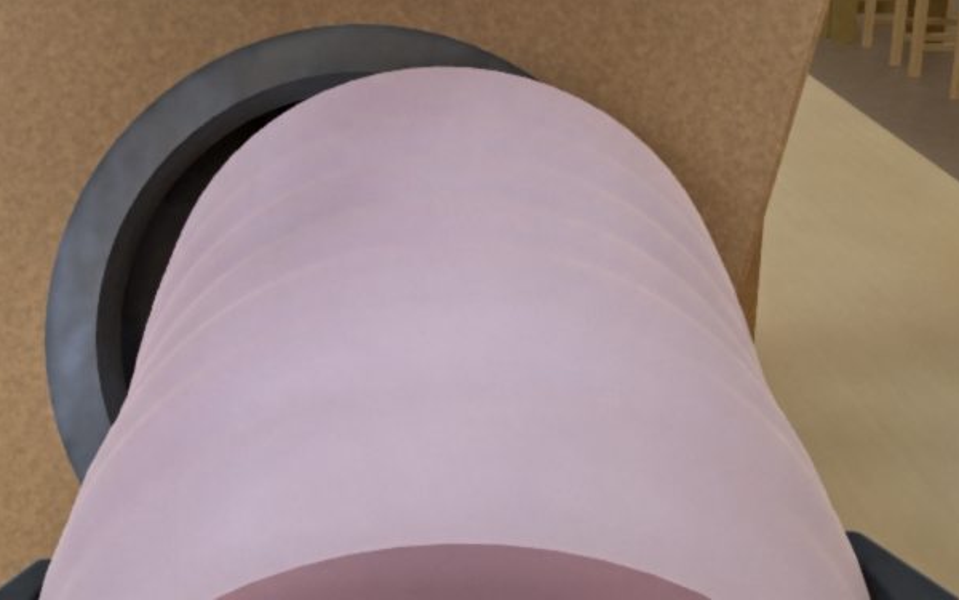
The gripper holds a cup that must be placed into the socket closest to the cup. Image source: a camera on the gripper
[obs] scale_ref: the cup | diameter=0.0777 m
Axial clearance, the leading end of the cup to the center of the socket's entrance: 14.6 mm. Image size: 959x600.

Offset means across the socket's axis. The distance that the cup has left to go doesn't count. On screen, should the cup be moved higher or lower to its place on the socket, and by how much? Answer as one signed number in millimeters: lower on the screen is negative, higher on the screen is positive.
+1 mm

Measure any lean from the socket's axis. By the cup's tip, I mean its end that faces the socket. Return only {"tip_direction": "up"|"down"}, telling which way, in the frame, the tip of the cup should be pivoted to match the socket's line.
{"tip_direction": "down"}

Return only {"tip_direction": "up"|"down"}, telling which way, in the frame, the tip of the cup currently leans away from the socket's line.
{"tip_direction": "up"}

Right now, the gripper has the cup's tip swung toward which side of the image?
Right

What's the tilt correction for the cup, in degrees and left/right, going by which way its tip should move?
3° left

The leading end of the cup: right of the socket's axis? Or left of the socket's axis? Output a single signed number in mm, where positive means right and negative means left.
12

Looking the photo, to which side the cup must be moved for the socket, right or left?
Left

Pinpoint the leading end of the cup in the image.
(446, 342)

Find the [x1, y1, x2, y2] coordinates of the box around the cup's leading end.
[165, 64, 726, 586]

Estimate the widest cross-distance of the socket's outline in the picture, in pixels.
529

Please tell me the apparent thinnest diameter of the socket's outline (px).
521

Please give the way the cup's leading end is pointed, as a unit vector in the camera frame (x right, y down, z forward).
[-0.01, -0.30, 0.95]

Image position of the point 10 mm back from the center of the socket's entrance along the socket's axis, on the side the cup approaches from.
(361, 331)

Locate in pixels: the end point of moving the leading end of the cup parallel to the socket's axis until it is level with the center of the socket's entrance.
(441, 340)

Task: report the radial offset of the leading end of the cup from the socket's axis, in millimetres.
12

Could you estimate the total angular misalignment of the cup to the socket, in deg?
22
